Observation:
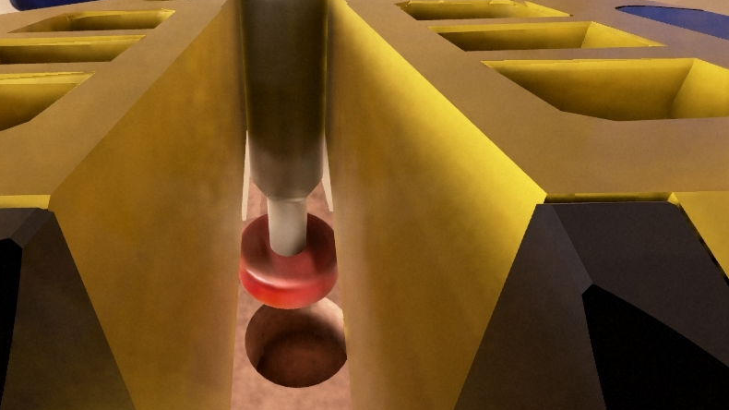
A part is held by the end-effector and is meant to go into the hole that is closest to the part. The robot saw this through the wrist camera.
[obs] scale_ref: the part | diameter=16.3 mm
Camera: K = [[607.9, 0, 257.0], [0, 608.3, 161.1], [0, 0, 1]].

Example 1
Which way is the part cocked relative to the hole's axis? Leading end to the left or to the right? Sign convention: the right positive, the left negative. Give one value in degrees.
-4.9
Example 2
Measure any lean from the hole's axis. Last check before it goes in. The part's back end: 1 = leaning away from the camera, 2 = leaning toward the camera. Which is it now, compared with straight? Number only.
1
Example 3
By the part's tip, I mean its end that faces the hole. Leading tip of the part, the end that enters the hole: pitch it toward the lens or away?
Away
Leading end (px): [288, 270]
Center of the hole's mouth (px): [298, 336]
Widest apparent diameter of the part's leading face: 101 px
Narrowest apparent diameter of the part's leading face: 76 px
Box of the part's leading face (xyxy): [238, 235, 339, 311]
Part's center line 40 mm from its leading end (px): [284, 51]
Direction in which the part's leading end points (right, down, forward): [0.04, 0.78, 0.62]
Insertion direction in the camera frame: [0.12, 0.73, 0.67]
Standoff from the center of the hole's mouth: 19.7 mm
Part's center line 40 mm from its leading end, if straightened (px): [258, 64]
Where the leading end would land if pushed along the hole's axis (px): [298, 336]
